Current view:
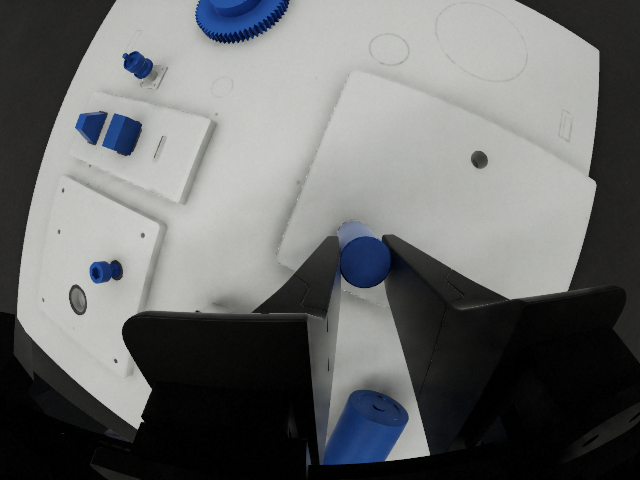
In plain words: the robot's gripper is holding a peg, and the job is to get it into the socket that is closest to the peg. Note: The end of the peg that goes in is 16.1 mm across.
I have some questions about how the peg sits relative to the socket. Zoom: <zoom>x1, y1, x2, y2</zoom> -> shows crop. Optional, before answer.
<zoom>290, 190, 390, 290</zoom>
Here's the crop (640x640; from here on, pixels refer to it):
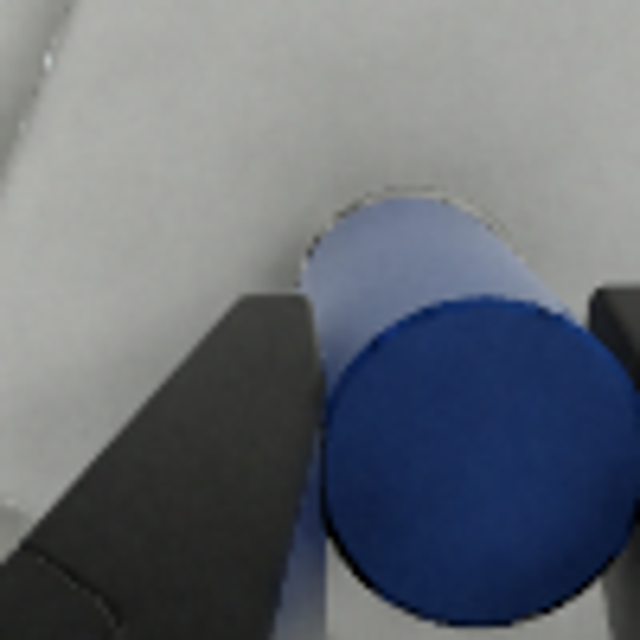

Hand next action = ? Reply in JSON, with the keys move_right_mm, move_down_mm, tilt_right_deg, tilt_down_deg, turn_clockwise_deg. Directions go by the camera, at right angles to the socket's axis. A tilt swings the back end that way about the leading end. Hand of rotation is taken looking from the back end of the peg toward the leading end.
{"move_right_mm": 0.3, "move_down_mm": -0.2, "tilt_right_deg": -6, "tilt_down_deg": -8, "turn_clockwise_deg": 0}

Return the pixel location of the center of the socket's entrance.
(413, 304)

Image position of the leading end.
(408, 308)

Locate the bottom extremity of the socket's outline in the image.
(412, 422)

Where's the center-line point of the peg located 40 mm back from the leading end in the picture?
(471, 422)

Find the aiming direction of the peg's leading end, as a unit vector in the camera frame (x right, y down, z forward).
[0.02, -0.15, 0.99]

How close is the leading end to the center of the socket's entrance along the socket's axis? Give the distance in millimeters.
Can't tell exactly from nearly end-on: roughly 0 to 9 mm. A look from the side would settle it.
